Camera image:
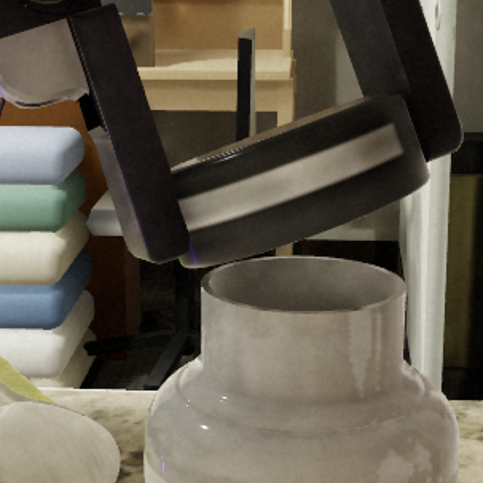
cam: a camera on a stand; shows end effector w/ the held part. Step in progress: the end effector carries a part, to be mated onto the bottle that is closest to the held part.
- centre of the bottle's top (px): (302, 282)
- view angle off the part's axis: 84 deg
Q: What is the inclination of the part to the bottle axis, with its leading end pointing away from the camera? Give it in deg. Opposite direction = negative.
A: -7
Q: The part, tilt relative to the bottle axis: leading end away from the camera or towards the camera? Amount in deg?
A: 7 deg towards
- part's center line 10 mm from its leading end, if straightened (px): (306, 157)
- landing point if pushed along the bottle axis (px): (304, 283)
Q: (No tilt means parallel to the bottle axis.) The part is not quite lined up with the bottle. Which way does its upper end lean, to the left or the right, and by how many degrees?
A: To the left, 21°
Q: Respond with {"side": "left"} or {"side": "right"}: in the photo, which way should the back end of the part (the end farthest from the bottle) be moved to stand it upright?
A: {"side": "right"}
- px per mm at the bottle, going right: 6.5
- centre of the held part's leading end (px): (305, 222)
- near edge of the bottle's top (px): (302, 314)
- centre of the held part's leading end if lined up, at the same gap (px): (304, 221)
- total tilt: 22 deg
